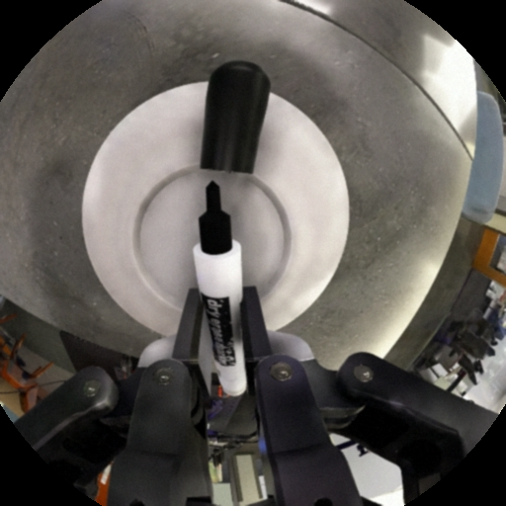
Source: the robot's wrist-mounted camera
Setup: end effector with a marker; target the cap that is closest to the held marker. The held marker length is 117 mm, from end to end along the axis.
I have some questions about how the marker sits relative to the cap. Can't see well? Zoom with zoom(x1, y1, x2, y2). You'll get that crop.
zoom(140, 130, 280, 270)
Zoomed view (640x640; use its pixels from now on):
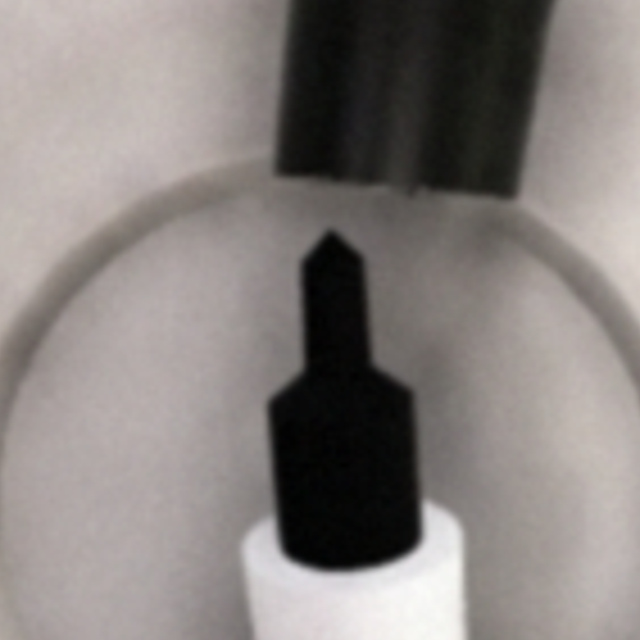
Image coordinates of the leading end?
(331, 228)
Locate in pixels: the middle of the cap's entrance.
(395, 186)
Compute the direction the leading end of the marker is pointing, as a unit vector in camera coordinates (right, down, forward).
[0.00, -0.89, -0.46]
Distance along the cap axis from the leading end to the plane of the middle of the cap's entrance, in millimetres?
3 mm
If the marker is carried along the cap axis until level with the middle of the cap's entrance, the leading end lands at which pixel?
(336, 180)
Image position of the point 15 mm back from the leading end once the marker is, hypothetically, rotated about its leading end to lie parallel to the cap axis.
(310, 461)
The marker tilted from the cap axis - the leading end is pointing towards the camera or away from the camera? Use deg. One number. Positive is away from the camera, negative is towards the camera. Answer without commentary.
-5
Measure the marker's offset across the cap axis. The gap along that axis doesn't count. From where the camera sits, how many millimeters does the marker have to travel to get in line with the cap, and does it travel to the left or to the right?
4 mm, to the right
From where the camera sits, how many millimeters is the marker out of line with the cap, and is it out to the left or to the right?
4 mm, to the left
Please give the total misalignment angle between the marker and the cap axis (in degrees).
10 deg
